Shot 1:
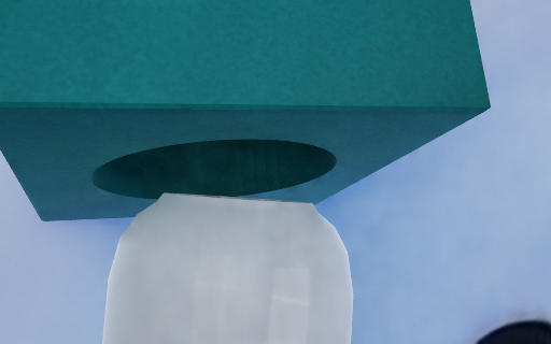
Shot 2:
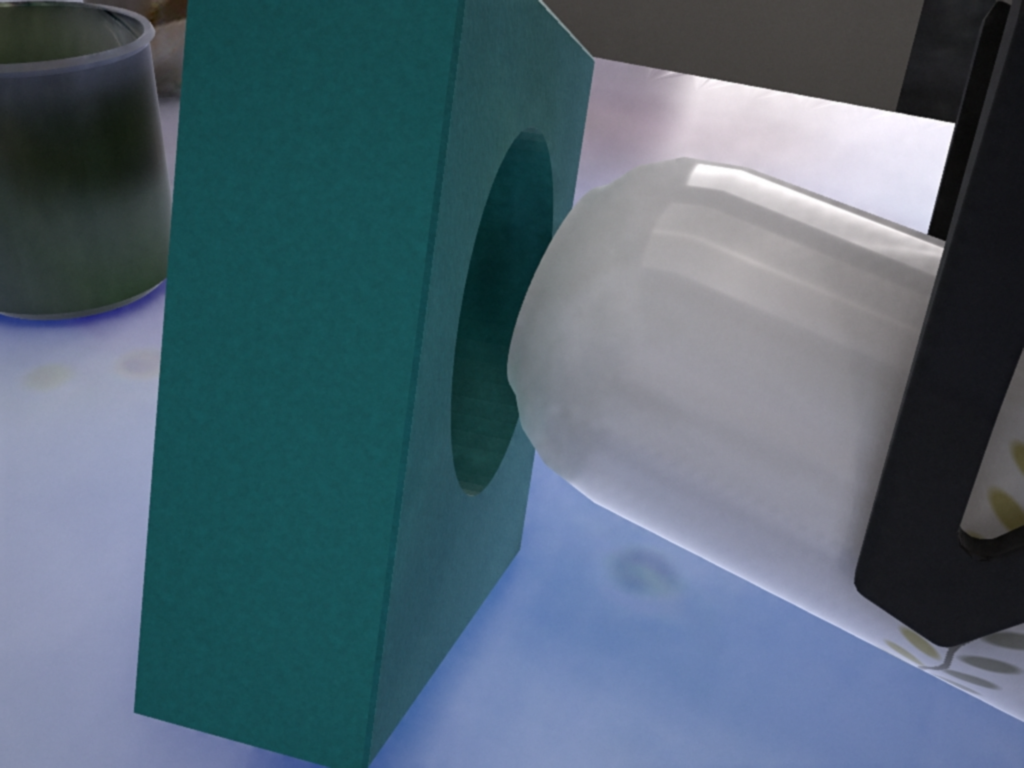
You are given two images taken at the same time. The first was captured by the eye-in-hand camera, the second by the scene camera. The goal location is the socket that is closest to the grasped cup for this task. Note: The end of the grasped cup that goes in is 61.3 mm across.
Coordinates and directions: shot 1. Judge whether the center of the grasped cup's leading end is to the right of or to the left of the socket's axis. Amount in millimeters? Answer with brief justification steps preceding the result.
Leading end at (238, 198), socket at (217, 175)
Gap along the axis ≈ 7.5 mm
Pushed straight in, it lands at (236, 169)
Its miss has a component of 19.6 px to the right
Scale that way ≈ 3.82 px/mm
Offset = 19.6 / 3.82 = 5.1 mm
Answer: right, 5.1 mm
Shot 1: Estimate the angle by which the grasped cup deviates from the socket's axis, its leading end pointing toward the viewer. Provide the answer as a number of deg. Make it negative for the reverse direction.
12
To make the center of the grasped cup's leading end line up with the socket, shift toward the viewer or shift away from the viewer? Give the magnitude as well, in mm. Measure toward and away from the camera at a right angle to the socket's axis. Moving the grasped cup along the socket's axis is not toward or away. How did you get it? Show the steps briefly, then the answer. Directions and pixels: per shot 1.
Shot 1: leading end at (238, 198), socket at (217, 175)
Shot 2: leading end at (559, 289), socket at (508, 315)
Let g be the gap along the axis, d the offset away from shot 1's camera, and s the offset to the right in shot 1
s ≈ 5.1 mm
In shot 1 it looks 6.2 mm out along the axis: 0.97 g + 0.23 d = 6.2
In shot 2 it looks -5.8 mm across the axis (down is positive): 0.94 d - 0.34 s = -5.8
Solving: g = 7.4 mm, d = -4.3 mm
Answer: away, 4.3 mm
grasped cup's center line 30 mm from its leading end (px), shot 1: (230, 315)
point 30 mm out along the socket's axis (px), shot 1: (225, 289)
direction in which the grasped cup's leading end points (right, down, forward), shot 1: [0.07, -1.00, 0.04]
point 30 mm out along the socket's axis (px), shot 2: (681, 344)
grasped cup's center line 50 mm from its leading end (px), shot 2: (832, 410)
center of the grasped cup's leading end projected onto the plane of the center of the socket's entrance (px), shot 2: (518, 283)
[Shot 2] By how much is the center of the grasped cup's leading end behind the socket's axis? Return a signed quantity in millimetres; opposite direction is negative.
3.4
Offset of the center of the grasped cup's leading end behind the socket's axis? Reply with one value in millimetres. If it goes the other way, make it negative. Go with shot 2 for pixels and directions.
3.4
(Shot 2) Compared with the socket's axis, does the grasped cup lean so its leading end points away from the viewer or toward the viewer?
away
